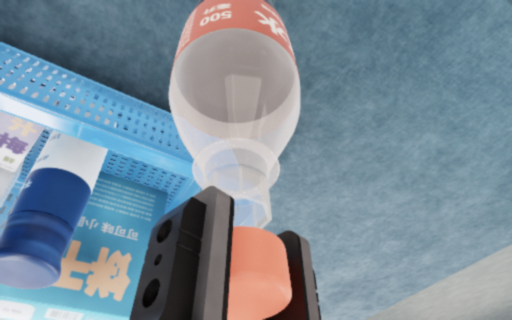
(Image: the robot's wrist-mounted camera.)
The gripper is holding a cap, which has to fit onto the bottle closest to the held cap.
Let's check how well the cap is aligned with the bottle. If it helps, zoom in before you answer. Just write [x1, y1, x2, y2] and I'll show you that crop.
[130, 120, 330, 320]
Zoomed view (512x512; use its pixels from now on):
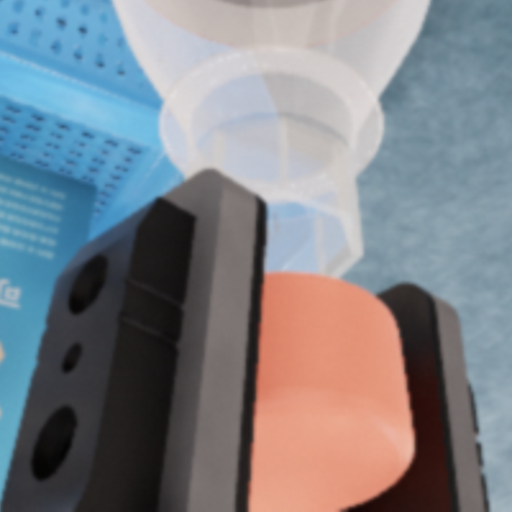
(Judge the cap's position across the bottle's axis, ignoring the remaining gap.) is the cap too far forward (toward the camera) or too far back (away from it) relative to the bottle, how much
too far back, 2 mm
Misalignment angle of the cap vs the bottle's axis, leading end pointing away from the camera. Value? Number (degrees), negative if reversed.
1
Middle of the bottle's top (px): (272, 250)
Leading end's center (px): (277, 336)
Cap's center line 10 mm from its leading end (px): (280, 413)
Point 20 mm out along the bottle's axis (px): (274, 394)
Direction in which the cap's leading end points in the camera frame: [-0.07, -0.69, 0.72]
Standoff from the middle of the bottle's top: 1.2 cm
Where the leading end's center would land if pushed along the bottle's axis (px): (276, 257)
